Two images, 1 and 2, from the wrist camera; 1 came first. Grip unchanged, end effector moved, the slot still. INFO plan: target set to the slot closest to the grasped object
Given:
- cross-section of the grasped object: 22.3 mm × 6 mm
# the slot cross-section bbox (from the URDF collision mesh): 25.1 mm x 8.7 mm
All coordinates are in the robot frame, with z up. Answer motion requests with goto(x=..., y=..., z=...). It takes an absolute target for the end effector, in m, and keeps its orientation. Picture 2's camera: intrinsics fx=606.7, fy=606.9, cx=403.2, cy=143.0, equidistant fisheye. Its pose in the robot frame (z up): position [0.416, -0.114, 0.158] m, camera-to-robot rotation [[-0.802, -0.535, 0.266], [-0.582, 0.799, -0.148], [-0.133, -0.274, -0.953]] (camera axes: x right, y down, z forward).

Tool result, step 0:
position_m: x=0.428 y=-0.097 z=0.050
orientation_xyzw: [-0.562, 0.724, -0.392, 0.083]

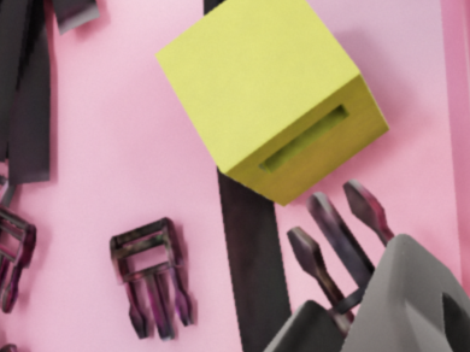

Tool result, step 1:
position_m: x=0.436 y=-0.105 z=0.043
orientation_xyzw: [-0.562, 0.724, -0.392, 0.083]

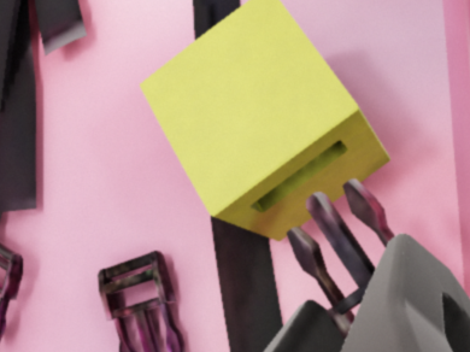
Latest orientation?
[-0.562, 0.724, -0.392, 0.083]
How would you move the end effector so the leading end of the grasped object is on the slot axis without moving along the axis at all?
goto(x=0.437, y=-0.103, z=0.030)
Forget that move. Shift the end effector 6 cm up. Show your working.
Now at x=0.436 y=-0.105 z=0.043
Move by x=0.000 y=0.000 z=0.060
x: 0.436 + 0.000 = 0.436
y: -0.105 + 0.000 = -0.105
z: 0.043 + 0.060 = 0.103
Answer: goto(x=0.436, y=-0.105, z=0.103)
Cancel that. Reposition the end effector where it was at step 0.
goto(x=0.428, y=-0.097, z=0.050)
